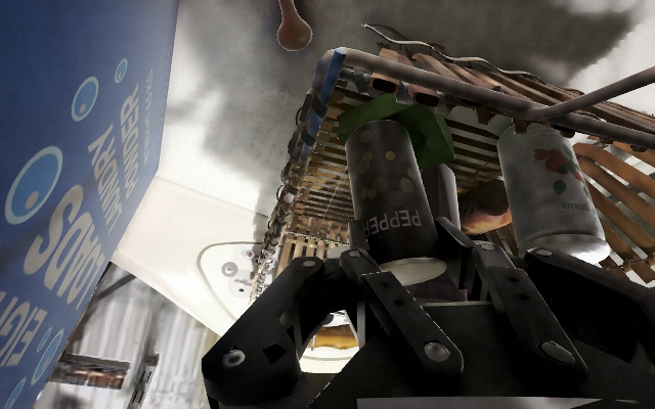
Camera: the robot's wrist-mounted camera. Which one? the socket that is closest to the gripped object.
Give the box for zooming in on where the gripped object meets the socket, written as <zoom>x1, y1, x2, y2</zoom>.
<zoom>220, 70, 510, 360</zoom>
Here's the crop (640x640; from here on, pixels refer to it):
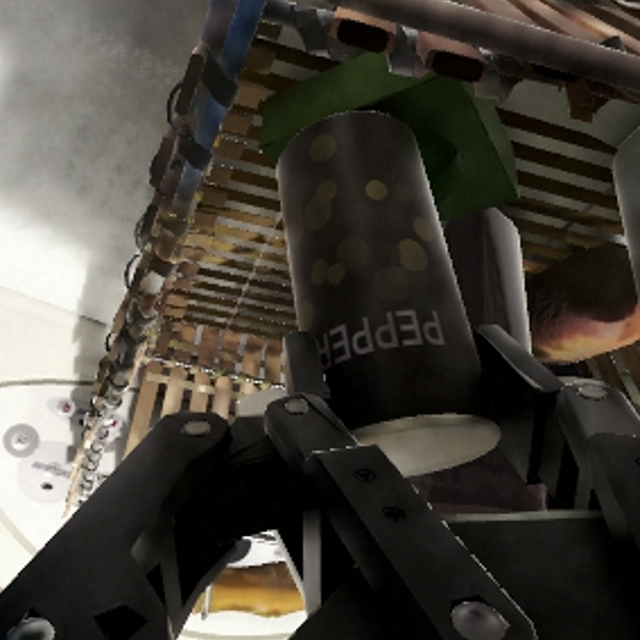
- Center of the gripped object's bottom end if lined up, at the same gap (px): [393, 196]

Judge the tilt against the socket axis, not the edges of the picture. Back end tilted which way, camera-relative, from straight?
Away from the camera.

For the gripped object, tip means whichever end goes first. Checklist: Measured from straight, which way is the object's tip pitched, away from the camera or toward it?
The tip is pitched 3° toward the camera.

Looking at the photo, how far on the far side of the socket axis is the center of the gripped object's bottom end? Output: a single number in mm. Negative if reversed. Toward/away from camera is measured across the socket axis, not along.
-17

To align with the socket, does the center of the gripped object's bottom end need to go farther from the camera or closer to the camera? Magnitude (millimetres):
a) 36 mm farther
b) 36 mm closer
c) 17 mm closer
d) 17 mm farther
d

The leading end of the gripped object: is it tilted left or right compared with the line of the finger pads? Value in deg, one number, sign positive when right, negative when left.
-3
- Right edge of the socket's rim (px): [463, 173]
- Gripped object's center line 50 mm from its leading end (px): [377, 303]
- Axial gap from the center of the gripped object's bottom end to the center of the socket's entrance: 9 mm
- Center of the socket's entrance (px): [393, 174]

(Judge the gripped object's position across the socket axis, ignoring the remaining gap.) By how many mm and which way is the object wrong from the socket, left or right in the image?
15 mm left
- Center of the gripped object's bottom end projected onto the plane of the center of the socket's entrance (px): [345, 135]
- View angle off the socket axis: 47°

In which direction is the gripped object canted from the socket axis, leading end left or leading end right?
Left

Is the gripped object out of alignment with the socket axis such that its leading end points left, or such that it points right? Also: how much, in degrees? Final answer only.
Left, 12°
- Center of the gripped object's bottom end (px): [344, 157]
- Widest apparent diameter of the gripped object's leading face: 140 px
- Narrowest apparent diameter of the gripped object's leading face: 88 px
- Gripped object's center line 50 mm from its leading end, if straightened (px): [337, 300]
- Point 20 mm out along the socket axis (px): [393, 223]
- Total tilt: 12°
